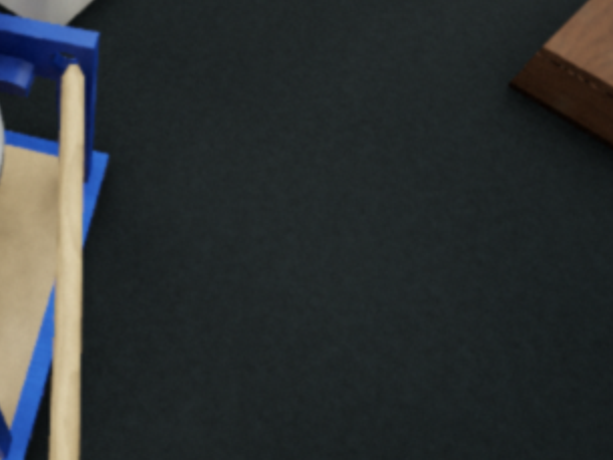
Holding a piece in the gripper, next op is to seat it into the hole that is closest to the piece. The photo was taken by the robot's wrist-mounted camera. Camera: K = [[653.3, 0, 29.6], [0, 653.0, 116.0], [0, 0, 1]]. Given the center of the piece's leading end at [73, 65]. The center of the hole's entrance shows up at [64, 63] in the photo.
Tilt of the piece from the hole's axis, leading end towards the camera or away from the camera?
Towards

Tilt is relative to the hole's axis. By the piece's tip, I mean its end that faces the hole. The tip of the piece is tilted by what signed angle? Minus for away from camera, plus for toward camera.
+4°

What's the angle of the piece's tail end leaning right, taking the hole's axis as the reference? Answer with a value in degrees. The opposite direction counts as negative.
15

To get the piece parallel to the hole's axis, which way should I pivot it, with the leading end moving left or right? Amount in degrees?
Right, 15 degrees

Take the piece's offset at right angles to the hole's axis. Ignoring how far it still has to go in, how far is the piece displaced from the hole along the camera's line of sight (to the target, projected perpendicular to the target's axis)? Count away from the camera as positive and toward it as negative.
-3.2 mm

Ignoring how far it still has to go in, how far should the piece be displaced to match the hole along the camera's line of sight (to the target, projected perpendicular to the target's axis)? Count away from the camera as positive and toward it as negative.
+3.2 mm
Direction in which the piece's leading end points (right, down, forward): [0.05, -0.89, 0.45]
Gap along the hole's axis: 2.3 mm
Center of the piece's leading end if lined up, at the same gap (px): [62, 67]
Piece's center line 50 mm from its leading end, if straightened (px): [32, 185]
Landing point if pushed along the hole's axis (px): [75, 61]
